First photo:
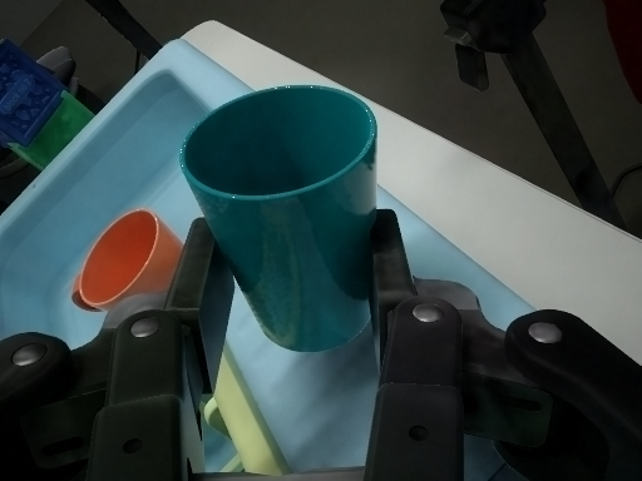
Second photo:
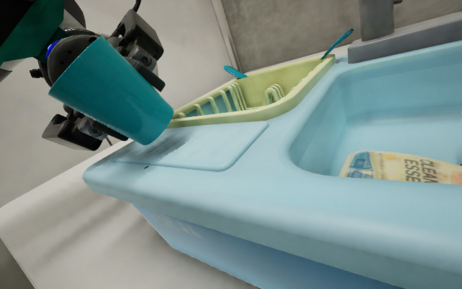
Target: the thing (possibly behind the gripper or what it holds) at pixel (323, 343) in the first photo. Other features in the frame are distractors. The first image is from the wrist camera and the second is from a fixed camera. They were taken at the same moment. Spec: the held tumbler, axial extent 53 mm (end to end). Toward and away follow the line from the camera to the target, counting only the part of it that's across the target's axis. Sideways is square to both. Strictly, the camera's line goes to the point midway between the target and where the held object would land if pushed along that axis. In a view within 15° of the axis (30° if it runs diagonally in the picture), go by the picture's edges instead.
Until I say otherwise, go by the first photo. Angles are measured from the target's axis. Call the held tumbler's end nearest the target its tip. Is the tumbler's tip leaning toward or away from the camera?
It's leaning away from the camera.
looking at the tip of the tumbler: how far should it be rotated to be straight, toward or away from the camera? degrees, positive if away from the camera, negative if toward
-13°
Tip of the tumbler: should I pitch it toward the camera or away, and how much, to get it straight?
Toward, 13°
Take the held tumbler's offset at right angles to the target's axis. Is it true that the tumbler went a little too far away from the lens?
No
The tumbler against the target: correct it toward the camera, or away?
away
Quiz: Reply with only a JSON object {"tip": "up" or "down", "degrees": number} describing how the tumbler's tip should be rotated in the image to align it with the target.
{"tip": "up", "degrees": 24}
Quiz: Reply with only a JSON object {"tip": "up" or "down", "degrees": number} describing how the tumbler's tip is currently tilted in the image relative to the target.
{"tip": "down", "degrees": 24}
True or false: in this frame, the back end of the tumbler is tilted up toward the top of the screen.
True
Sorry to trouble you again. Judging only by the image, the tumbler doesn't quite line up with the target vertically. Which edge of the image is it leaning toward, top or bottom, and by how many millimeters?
Top, 6.5 mm
